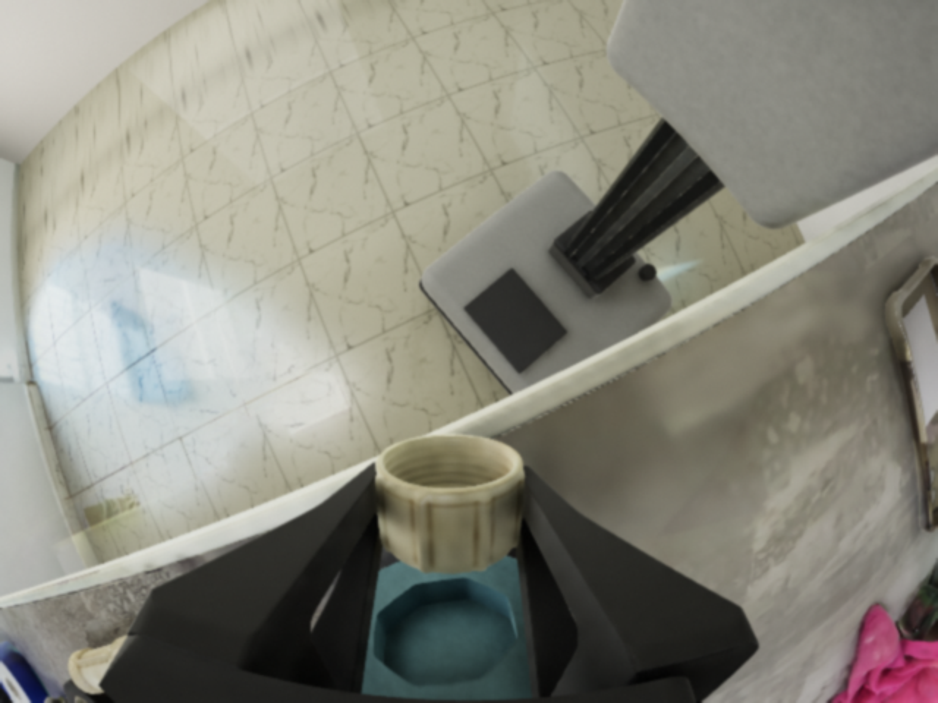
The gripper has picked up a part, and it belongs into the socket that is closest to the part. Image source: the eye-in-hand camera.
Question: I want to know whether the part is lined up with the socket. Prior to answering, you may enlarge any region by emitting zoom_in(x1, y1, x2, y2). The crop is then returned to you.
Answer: zoom_in(250, 323, 630, 703)
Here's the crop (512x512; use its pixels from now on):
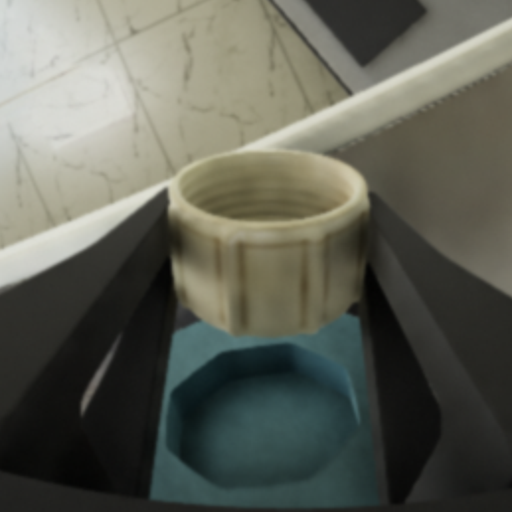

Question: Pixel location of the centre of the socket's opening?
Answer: (259,409)

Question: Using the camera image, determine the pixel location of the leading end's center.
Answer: (269,289)

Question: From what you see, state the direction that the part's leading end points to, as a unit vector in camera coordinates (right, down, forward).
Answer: [0.00, 0.99, 0.15]

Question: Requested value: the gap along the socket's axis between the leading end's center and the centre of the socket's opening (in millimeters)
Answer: 24 mm

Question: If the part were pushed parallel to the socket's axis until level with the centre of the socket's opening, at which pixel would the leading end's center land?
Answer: (286,364)

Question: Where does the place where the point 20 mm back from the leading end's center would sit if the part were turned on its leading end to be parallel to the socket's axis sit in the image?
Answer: (252,210)

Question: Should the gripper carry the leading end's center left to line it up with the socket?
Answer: Yes

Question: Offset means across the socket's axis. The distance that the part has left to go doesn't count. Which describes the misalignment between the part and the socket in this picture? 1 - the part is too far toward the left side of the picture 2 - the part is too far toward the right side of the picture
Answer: 2

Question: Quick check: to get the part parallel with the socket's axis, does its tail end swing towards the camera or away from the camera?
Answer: Towards

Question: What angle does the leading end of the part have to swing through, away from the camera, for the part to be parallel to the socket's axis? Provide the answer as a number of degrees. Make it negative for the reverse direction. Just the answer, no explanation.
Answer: 4

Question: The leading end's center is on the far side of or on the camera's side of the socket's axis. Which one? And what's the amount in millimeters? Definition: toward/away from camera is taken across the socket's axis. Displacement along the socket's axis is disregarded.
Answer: Far side, 12 mm

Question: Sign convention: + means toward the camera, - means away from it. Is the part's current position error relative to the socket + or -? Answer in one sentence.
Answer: The error is -.
